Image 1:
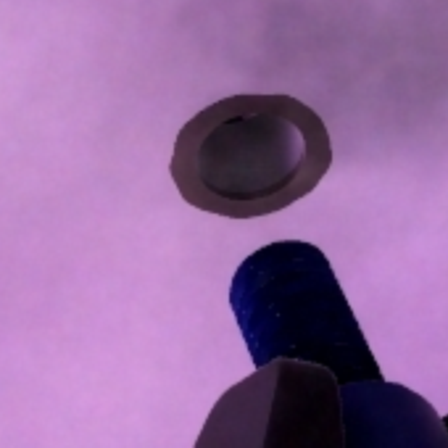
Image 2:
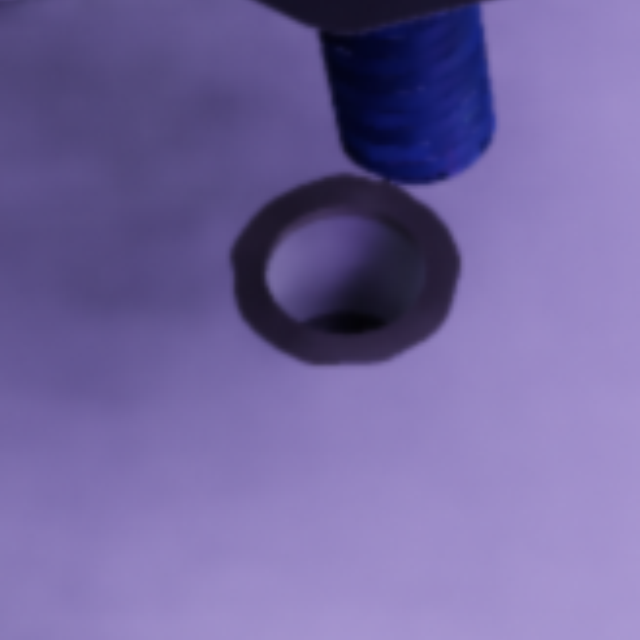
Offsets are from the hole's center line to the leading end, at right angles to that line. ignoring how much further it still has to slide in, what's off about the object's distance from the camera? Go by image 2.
it's too far
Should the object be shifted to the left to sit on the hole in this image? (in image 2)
Yes
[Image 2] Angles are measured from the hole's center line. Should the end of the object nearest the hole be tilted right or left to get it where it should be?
left
